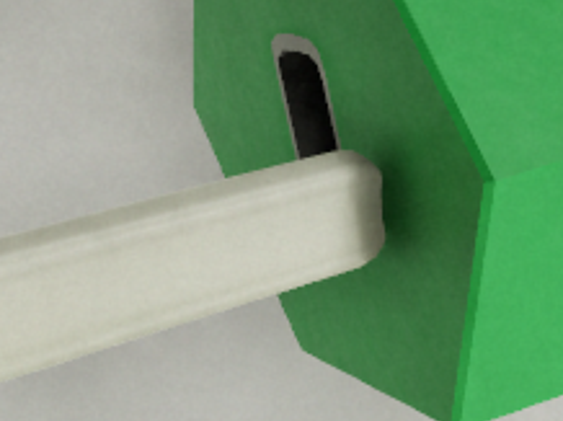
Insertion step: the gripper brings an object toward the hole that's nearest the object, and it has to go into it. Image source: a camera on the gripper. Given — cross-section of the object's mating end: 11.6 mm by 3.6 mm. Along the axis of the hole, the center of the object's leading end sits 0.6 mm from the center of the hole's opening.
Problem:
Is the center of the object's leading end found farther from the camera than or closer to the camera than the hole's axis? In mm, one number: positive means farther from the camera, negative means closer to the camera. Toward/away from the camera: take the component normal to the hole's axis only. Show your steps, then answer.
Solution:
Leading end at (376, 201), hole at (314, 137)
Gap along the axis ≈ 0.6 mm
Pushed straight in, it lands at (383, 199)
Its miss has a component of 44.4 px closer to the camera
Scale that way ≈ 4.85 px/mm
Offset = 44.4 / 4.85 = 9.2 mm
Answer: -9.2
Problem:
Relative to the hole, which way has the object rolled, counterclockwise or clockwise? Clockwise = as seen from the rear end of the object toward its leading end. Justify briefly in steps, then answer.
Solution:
Across its leading end, its midline runs from (374, 150) to (379, 251)
Matched to the hole, that would run from (366, 146) to (387, 256)
So it's rolled about 16° clockwise
Answer: Clockwise
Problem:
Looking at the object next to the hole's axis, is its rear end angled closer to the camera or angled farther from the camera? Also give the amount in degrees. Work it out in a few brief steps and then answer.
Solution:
Leading end at (376, 201)
30 mm back along its center line: (45, 298)
If it were straight, that would be at (47, 307)
The difference has a component of 0.0 px closer to the camera
At about 3.04 px/mm, that's 0.0 / 3.04 = 0.0 mm
Its rear end leans asin(0.0 / 30) = 0° that way
Answer: 0°
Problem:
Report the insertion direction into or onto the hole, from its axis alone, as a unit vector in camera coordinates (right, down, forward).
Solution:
[0.94, -0.27, 0.20]
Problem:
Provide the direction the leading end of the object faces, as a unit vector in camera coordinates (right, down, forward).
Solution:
[0.95, -0.25, 0.20]
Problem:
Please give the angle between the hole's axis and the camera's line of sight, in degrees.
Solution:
66°
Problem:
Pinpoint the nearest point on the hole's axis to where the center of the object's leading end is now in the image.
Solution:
(308, 139)
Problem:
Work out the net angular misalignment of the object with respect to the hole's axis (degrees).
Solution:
2°
